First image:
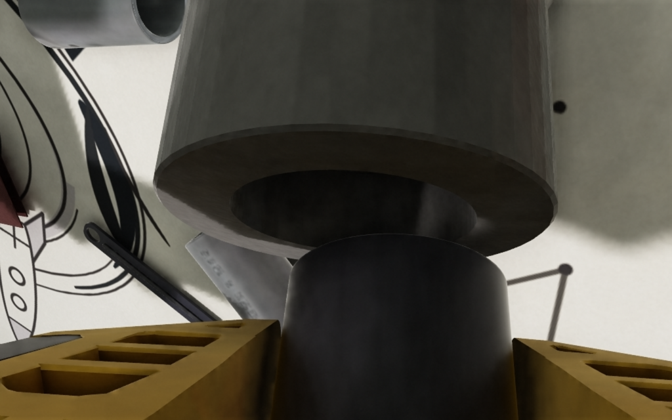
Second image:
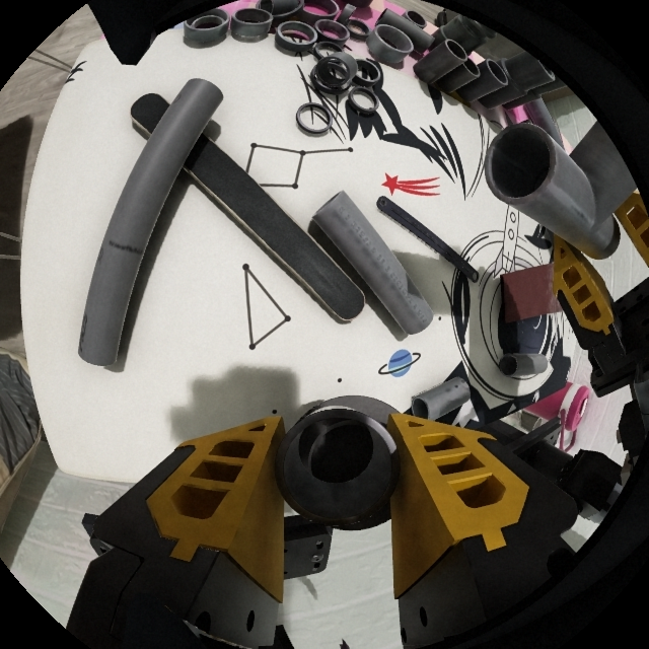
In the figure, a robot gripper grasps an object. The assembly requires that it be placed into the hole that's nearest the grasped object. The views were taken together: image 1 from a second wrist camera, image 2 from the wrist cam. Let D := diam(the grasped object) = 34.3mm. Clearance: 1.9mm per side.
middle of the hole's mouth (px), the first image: (351, 218)
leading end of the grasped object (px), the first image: (396, 287)
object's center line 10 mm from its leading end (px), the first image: (394, 347)
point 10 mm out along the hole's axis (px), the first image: (347, 281)
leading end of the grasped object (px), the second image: (336, 448)
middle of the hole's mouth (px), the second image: (353, 462)
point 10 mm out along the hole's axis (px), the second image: (355, 462)
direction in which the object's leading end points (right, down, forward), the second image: [0.02, 0.27, 0.96]
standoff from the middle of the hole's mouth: 9.1 mm
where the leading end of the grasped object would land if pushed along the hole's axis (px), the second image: (335, 449)
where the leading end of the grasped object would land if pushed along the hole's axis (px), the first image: (398, 232)
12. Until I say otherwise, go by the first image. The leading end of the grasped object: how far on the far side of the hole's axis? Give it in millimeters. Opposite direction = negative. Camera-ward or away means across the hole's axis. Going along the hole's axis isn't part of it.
6.0
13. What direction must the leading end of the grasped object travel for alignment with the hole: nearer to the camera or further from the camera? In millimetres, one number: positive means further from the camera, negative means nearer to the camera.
-6.0
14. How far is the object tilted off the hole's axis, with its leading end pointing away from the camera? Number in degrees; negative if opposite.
13
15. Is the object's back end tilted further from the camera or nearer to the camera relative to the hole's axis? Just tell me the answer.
nearer
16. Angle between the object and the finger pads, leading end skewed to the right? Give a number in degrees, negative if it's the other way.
0
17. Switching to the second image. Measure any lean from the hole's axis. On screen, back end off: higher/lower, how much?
Lower, 13°
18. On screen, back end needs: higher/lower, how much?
Higher, 13°
